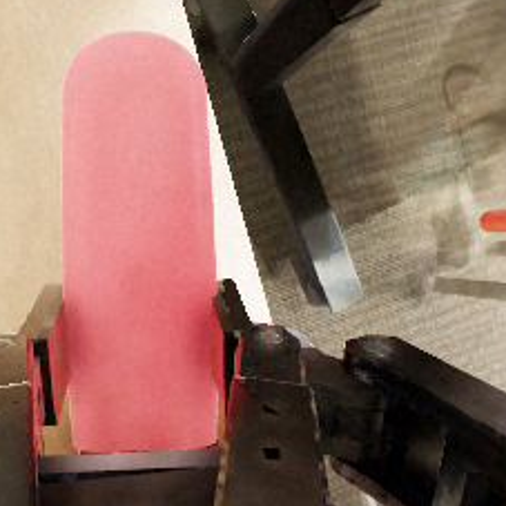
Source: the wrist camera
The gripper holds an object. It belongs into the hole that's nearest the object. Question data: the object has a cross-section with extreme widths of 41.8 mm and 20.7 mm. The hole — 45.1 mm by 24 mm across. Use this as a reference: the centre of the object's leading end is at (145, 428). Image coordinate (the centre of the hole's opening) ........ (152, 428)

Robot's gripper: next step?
Turn the object 7.9° counterclockwise, as seen from its tail end. Move the object 2.1 mm right and 2.0 mm away from the camera. Then guide it straight in.
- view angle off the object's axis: 54.5°
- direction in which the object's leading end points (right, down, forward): [0.01, 0.94, 0.34]
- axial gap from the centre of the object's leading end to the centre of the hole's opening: 1.3 mm
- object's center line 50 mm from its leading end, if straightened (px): (141, 270)
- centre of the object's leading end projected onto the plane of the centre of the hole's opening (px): (145, 432)
